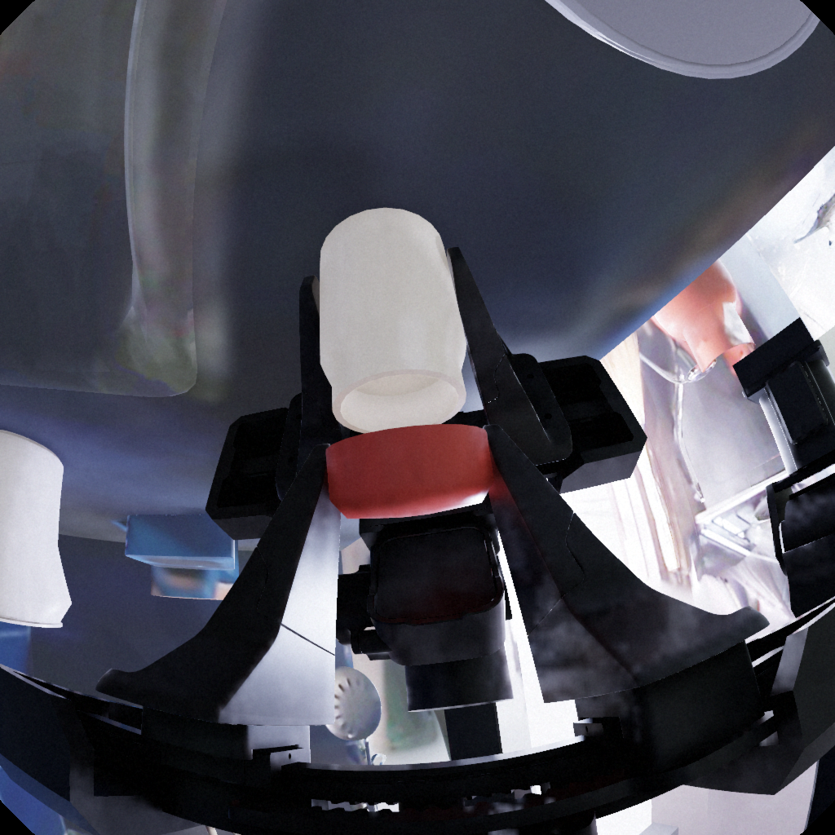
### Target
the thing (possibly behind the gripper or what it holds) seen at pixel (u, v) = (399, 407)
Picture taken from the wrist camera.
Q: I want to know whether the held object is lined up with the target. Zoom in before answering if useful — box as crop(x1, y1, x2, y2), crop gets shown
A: crop(270, 280, 510, 520)
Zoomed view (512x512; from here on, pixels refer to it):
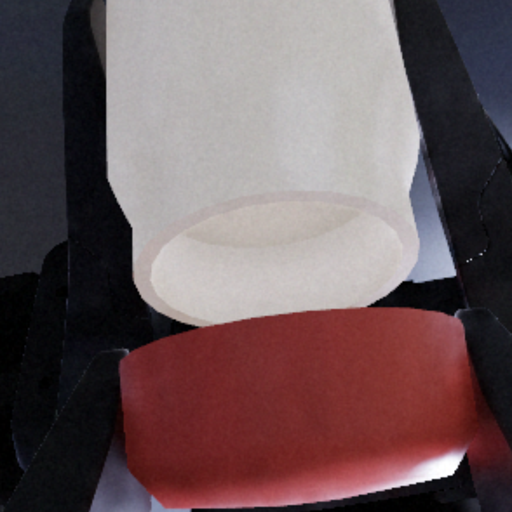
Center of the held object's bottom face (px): (292, 354)
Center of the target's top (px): (277, 271)
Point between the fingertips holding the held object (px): (279, 356)
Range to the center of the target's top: 9.8 cm
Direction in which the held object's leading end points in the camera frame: [-0.12, -0.96, 0.26]
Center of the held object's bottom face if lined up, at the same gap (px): (285, 333)
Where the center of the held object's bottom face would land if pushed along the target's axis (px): (284, 295)
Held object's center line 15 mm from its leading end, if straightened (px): (307, 473)
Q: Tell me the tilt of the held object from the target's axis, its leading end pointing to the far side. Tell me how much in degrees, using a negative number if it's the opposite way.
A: -11
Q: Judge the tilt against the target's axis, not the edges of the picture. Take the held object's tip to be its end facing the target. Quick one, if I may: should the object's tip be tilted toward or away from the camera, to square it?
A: Away
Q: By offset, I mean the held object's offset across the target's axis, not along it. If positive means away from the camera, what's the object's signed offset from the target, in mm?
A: +7 mm
